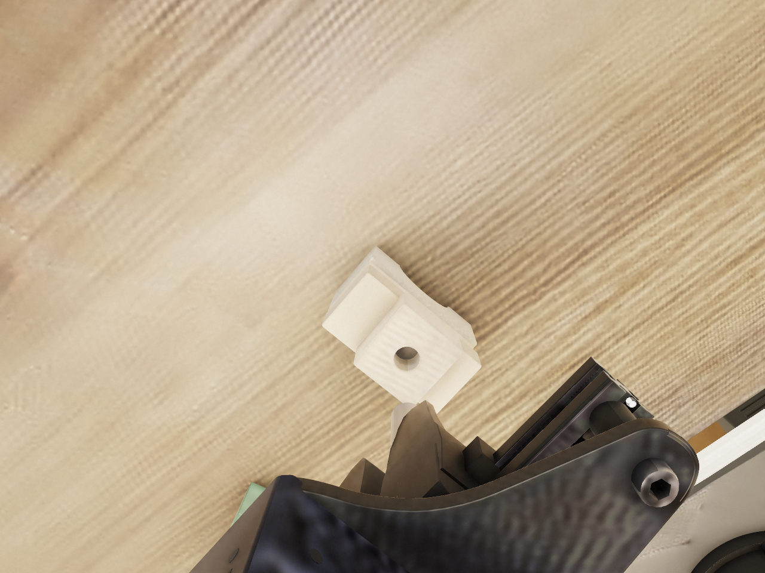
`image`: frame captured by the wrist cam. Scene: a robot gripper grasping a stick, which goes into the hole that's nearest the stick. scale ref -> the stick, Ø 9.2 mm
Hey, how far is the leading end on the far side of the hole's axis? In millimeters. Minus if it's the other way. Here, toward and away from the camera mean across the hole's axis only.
-4.6
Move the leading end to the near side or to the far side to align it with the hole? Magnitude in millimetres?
Far side, 4.6 mm
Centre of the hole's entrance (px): (406,359)
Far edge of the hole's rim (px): (407,371)
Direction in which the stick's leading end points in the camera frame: [0.02, -0.24, 0.97]
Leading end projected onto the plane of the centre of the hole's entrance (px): (406,347)
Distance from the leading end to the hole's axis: 4.7 mm
